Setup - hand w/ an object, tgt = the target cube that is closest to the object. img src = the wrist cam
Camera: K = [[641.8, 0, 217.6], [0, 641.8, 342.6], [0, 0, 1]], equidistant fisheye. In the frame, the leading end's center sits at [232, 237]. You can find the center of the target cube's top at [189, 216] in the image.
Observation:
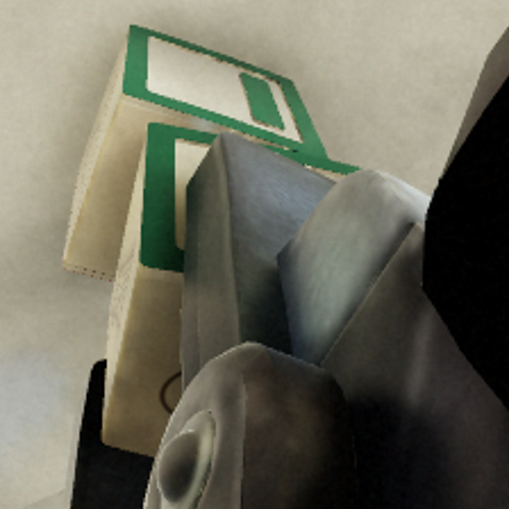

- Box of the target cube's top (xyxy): [60, 92, 332, 314]
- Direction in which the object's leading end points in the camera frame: [-0.06, -0.70, 0.72]
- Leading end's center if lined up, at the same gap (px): [190, 228]
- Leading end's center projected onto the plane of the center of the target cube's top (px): [230, 225]

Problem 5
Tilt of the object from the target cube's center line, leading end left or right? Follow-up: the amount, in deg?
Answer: Right, 1°

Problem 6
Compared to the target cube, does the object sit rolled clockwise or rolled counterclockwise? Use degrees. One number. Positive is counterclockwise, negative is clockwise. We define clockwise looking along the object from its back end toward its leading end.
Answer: +8

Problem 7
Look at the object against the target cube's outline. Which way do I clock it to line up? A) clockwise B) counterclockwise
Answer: A

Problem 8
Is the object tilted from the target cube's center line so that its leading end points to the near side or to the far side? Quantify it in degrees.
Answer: Far side, 2°

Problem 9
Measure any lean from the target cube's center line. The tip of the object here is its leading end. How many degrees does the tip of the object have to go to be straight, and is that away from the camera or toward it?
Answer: 2°, toward the camera

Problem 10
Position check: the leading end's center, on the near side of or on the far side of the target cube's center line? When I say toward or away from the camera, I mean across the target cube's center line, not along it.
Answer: Far side

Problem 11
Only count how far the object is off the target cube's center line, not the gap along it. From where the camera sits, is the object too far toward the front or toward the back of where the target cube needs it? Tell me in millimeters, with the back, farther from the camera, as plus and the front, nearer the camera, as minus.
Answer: +2 mm

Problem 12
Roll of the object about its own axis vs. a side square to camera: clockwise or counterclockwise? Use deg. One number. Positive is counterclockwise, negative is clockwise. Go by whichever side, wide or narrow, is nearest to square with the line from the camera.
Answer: -22
